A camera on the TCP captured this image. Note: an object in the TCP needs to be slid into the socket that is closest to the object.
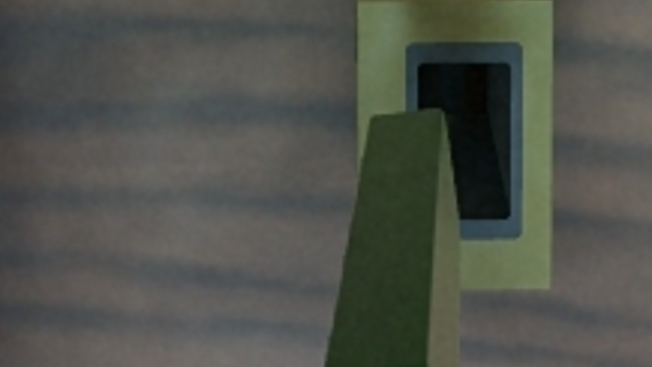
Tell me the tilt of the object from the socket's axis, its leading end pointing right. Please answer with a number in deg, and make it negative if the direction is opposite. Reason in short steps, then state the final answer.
Leading end at (416, 175)
30 mm back along its center line: (404, 295)
If it were straight, that would be at (428, 305)
The difference has a component of 21.7 px left
At about 14.61 px/mm, that's 21.7 / 14.61 = 1.5 mm
Its tail end leans asin(1.5 / 30) = 3° that way, so its leading end points right
Answer: +3

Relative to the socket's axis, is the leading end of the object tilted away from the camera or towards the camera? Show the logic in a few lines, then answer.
If it were straight, the object would be seen about 17° from end-on
It's seen about 16° from end-on
Its tail end leans 17 - 16 = 1° towards the camera, so its leading end points away from the camera
Answer: Away

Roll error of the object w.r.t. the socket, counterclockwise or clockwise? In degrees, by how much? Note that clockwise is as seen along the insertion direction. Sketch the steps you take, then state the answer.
Across its leading end, its midline runs from (379, 179) to (452, 171)
Matched to the socket, that would run from (379, 175) to (453, 175)
So it's rolled about 7° counterclockwise
Answer: Counterclockwise, 7°

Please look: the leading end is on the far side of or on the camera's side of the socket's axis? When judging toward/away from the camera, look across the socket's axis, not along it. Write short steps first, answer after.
Leading end at (416, 175), socket at (464, 141)
Gap along the axis ≈ 11.0 mm
Pushed straight in, it lands at (412, 137)
Its miss has a component of 10.4 px towards the camera
Scale that way ≈ 11.23 px/mm
Offset = 10.4 / 11.23 = 0.9 mm
Answer: Camera's side

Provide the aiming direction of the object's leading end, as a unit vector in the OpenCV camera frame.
[0.05, -0.14, 0.99]

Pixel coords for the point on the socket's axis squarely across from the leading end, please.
(470, 179)
